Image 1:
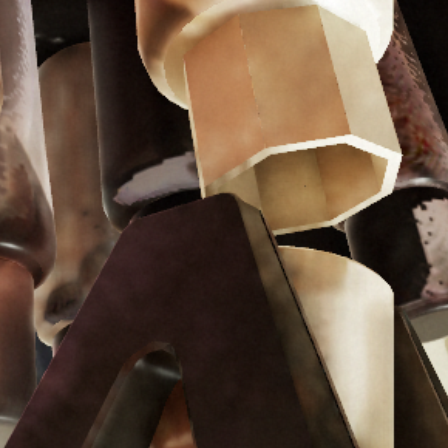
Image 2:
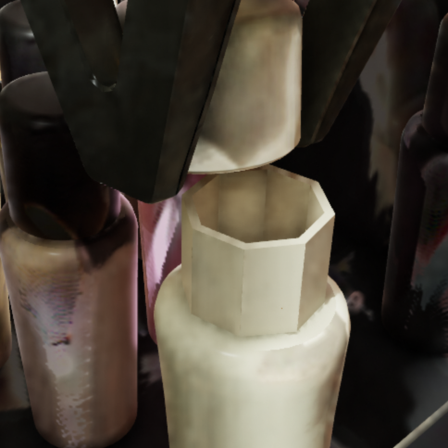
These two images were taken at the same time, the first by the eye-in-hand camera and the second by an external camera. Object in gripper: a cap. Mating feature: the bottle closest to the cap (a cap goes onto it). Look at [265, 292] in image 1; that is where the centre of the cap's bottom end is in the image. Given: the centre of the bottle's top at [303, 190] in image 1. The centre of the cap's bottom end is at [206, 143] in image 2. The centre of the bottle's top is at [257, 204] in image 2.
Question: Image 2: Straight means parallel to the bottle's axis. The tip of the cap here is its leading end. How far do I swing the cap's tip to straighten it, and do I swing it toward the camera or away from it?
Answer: 12.5°, away from the camera

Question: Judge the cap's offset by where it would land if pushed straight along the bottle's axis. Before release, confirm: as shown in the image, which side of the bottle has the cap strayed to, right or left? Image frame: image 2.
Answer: Left

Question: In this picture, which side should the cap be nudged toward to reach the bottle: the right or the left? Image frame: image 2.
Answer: It should be nudged toward the right.

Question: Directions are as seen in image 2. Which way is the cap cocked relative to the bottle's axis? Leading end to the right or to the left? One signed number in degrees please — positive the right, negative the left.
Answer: 2.0

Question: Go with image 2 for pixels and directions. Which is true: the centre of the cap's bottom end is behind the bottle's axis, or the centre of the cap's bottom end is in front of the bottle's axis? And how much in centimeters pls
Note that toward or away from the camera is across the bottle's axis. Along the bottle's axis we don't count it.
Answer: 0.4 cm behind

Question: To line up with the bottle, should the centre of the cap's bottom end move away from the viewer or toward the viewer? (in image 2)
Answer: toward

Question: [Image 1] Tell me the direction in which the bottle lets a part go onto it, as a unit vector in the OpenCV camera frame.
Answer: [-0.22, -0.79, 0.57]

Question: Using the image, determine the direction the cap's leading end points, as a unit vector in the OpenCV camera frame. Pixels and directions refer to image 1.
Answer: [-0.01, -0.79, 0.62]

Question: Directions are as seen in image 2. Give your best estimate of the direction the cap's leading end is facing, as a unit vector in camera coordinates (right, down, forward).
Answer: [0.02, 0.91, 0.41]

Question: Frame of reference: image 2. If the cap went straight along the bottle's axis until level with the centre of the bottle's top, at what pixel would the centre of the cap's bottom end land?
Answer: [205, 188]

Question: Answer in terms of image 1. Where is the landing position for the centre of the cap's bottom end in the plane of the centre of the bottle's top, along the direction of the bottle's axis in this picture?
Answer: [253, 225]

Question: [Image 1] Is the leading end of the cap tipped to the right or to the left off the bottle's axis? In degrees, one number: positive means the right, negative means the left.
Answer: 12.3

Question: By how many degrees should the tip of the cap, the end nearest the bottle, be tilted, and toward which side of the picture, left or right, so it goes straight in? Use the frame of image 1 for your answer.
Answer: 12.3° to the left

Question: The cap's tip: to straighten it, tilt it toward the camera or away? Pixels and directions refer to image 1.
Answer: Toward, by 2.5°.
